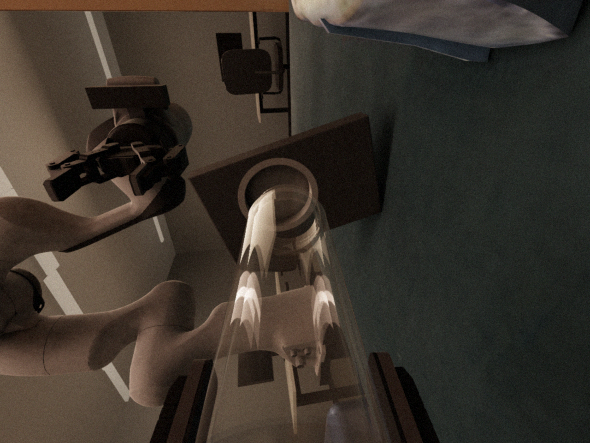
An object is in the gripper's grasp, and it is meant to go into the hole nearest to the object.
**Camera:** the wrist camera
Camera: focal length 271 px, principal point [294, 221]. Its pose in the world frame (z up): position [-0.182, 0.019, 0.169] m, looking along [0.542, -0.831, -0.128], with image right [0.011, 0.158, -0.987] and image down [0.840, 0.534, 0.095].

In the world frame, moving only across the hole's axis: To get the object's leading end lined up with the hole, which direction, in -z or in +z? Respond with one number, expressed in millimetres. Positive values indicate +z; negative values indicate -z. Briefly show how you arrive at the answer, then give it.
Move right ≈ -3.2 mm, along [-0.19, -0.01, -0.98]
Move away from the camera ≈ -15.3 mm, along [0.98, 0.03, -0.19]
z: -3.2 × -0.98 + -15.3 × -0.19 = 6.0 mm
So: 6.0

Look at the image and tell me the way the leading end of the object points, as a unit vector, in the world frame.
[0.06, -0.99, -0.12]

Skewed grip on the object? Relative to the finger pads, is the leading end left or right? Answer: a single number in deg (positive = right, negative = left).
0

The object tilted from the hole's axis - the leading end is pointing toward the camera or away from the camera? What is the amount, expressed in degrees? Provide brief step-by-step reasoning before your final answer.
Leading end at [286, 213]
50 mm back along its center line: [287, 244]
If it were straight, that would be at [295, 245]
The difference has a component of 2.3 px toward the camera
At about 1.07 px/mm, that's 2.3 / 1.07 = 2.1 mm
Its rear end leans asin(2.1 / 50) = 2° that way, so its leading end points away from the camera
So: 2° away

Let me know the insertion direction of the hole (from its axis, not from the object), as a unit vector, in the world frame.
[0.03, -1.00, 0.00]

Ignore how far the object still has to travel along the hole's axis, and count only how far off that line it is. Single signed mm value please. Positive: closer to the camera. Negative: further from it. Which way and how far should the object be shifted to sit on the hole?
15.3

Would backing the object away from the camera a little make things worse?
Yes

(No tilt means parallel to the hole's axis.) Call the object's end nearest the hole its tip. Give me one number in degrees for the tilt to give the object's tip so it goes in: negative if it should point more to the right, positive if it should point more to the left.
+6°

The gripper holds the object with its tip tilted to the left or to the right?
The tip is tilted to the right.
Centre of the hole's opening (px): [278, 197]
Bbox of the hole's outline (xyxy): [244, 164, 311, 226]
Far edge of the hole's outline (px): [286, 224]
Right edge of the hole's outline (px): [311, 188]
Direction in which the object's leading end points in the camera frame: [-0.04, -0.49, 0.87]
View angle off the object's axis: 28°
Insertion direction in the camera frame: [-0.16, -0.51, 0.85]
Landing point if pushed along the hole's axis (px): [286, 210]
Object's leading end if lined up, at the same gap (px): [279, 199]
